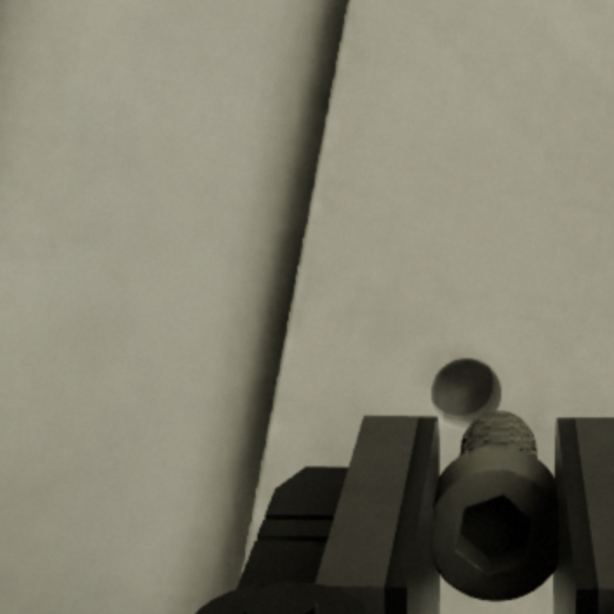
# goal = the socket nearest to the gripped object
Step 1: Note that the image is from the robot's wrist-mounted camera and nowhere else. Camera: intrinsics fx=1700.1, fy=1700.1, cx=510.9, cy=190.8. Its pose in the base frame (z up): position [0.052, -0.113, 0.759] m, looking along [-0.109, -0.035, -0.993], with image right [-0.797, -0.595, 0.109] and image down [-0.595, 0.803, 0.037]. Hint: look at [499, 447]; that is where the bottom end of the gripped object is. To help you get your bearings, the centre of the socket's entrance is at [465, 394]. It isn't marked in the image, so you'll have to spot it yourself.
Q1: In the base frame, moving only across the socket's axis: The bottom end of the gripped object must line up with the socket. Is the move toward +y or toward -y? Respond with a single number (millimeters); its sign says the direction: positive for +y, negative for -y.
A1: 0.1
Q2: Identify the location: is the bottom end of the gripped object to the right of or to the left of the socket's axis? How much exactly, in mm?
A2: Right, 0.7 mm
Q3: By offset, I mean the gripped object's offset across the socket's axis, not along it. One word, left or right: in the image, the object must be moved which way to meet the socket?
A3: left
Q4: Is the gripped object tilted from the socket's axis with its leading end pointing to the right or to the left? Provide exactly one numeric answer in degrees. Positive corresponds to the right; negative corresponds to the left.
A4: 6
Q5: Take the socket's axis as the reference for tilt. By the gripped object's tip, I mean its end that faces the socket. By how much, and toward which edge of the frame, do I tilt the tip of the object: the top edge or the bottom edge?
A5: 6° toward the bottom edge
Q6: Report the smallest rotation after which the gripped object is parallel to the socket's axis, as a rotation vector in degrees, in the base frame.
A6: [8, -2, 0]
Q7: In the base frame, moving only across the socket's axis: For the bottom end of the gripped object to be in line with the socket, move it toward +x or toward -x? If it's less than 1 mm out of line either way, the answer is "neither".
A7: neither
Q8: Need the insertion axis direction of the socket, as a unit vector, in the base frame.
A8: [0.00, 0.00, -1.00]
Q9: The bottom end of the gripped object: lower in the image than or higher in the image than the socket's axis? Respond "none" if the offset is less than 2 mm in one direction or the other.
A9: none
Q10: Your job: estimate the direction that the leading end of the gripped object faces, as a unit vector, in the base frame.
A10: [-0.03, -0.14, -0.99]
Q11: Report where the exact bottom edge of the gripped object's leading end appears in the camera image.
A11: [499, 484]
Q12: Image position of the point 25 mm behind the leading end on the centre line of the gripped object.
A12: [496, 526]
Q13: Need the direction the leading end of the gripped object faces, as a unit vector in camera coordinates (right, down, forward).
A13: [0.00, -0.13, 0.99]
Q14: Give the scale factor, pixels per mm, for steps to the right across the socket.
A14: 8.0
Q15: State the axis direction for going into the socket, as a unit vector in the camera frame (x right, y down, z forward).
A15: [-0.11, -0.04, 0.99]
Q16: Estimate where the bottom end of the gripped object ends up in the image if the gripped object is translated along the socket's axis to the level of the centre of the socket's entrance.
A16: [471, 396]
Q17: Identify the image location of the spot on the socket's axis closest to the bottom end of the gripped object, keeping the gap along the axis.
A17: [492, 444]
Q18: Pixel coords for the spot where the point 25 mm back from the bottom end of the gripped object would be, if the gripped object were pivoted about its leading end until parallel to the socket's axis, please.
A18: [527, 499]
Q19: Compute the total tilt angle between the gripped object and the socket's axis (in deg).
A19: 8 degrees
